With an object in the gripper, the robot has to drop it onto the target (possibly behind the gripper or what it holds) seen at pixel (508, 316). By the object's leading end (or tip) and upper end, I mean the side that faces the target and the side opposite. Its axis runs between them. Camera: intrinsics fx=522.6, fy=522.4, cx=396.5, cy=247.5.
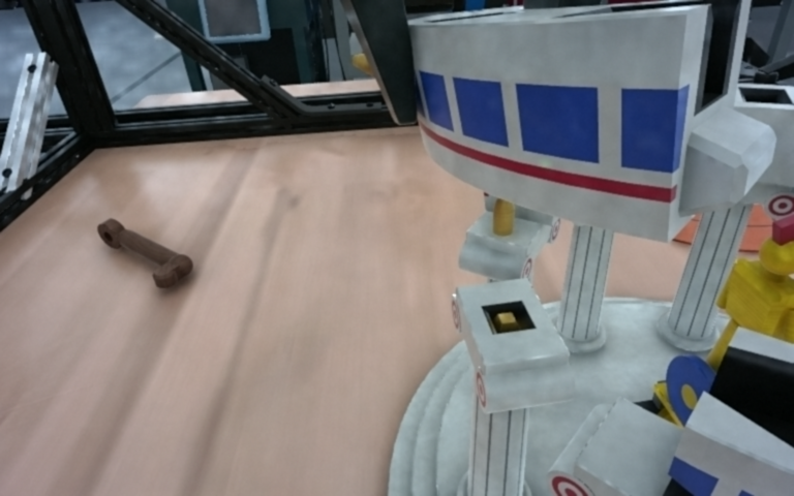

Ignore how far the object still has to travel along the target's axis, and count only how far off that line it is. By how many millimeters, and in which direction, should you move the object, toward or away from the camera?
1.7 mm toward the camera

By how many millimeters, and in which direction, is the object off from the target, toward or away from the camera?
1.7 mm away from the camera

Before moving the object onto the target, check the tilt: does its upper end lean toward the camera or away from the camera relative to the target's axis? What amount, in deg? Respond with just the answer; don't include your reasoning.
8.3° away

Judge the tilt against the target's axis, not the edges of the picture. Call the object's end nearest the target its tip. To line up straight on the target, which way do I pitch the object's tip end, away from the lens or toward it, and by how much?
Away from the lens, 8.3°

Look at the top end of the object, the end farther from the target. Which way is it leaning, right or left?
Left

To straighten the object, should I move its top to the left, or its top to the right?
Top to the right

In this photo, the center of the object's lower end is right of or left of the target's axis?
left

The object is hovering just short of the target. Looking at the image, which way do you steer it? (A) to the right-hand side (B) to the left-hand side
A
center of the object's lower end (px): (515, 148)
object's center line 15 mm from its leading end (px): (514, 78)
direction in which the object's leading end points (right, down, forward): [0.10, 0.90, 0.42]
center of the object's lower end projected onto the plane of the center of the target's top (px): (504, 312)
